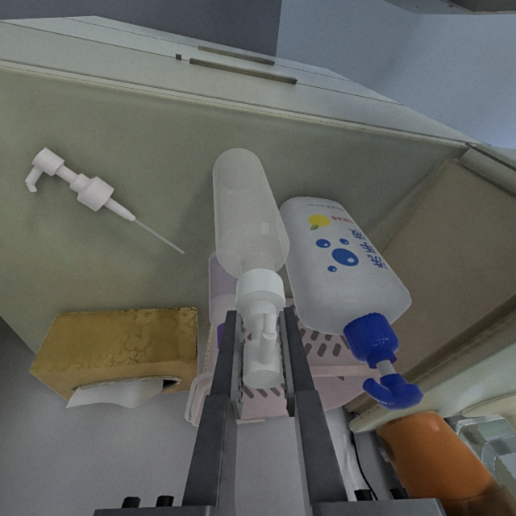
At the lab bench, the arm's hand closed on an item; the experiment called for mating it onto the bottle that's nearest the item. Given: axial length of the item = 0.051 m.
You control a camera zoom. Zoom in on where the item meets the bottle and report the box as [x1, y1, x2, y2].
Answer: [130, 230, 370, 470]
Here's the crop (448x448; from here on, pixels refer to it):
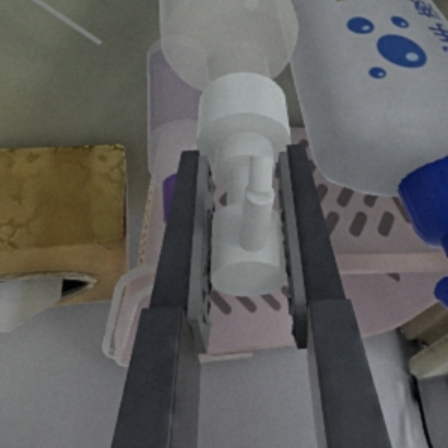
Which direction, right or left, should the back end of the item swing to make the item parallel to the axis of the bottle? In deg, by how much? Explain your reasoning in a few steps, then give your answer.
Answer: Leading end at [242, 103]
50 mm back along its center line: [250, 273]
If it were straight, that would be at [278, 284]
The difference has a component of 24.3 px left
At about 4.8 px/mm, that's 24.3 / 4.8 = 5.1 mm
Its back end leans asin(5.1 / 50) = 6° that way, so its leading end points right
Final answer: right, 6°
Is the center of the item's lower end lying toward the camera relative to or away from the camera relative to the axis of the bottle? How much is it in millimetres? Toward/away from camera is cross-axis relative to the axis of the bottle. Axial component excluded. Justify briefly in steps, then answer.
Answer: Leading end at [242, 103], bottle at [236, 67]
Gap along the axis ≈ 14.1 mm
Pushed straight on, it lands at [235, 68]
Its miss has a component of 0.7 px away from the camera
Scale that way ≈ 2.18 px/mm
Offset = 0.7 / 2.18 = 0.3 mm
Final answer: away, 0.3 mm
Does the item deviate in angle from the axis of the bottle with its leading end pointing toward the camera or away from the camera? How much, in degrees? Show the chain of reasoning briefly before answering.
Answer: If it were straight, the item would be seen about 52° from end-on
It's seen about 43° from end-on
Its back end leans 52 - 43 = 9° toward the camera, so its leading end points away from the camera
Final answer: away, 9°
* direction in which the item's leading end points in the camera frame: [-0.03, -0.60, 0.80]
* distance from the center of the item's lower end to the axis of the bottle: 0.5 mm
